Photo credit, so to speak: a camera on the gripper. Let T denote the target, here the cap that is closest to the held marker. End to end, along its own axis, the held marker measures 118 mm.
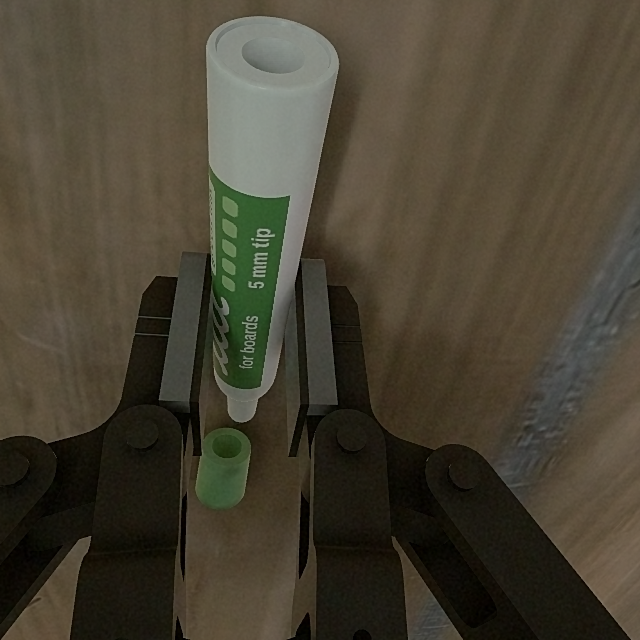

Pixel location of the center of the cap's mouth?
(226, 446)

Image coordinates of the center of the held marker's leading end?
(238, 421)

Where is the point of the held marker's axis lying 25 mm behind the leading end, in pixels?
(241, 381)

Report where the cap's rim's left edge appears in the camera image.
(211, 444)

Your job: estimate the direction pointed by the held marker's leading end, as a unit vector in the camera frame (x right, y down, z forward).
[-0.15, 0.57, 0.81]

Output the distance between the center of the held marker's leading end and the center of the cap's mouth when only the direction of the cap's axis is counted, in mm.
16.0

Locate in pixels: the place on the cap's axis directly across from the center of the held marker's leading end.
(232, 412)

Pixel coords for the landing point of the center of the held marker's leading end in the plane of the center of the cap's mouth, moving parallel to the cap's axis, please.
(232, 455)

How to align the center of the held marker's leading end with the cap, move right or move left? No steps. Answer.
Left

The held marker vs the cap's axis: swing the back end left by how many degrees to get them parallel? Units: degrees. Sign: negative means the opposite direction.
-2

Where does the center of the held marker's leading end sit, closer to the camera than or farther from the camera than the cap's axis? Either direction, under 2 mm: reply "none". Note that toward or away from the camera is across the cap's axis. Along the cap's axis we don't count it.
Closer

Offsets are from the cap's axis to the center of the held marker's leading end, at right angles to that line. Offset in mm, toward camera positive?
3.2 mm

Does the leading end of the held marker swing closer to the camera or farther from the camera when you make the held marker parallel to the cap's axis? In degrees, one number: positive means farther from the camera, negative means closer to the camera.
-16

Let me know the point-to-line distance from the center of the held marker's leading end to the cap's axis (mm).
3.9
